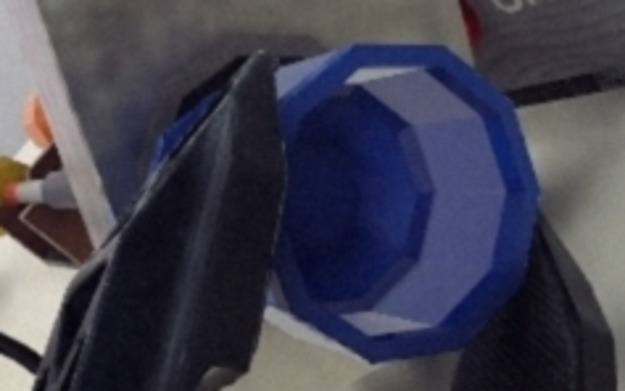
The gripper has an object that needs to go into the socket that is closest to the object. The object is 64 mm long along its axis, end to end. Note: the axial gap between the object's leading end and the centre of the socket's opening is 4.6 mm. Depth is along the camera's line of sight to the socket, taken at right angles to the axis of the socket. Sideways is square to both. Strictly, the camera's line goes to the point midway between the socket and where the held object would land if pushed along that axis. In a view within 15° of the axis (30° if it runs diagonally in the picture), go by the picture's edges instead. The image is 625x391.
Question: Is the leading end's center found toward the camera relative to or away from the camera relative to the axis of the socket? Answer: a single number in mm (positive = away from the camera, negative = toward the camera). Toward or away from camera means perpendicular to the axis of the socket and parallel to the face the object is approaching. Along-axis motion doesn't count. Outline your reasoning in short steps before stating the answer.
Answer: Leading end at (251, 198), socket at (270, 162)
Gap along the axis ≈ 4.6 mm
Pushed straight in, it lands at (243, 195)
Its miss has a component of 13.9 px toward the camera
Scale that way ≈ 4.62 px/mm
Offset = 13.9 / 4.62 = 3.0 mm
So: -3.0
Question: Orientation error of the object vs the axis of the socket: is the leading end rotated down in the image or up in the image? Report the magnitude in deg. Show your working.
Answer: Leading end at (251, 198)
50 mm back along its center line: (365, 199)
If it were straight, that would be at (361, 245)
The difference has a component of 44.2 px up in the image
At about 6.57 px/mm, that's 44.2 / 6.57 = 6.7 mm
Its tail end leans asin(6.7 / 50) = 8° that way, so its leading end points down in the image
So: Down, 8°
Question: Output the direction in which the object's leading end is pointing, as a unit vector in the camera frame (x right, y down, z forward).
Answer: [-0.49, 0.05, 0.87]
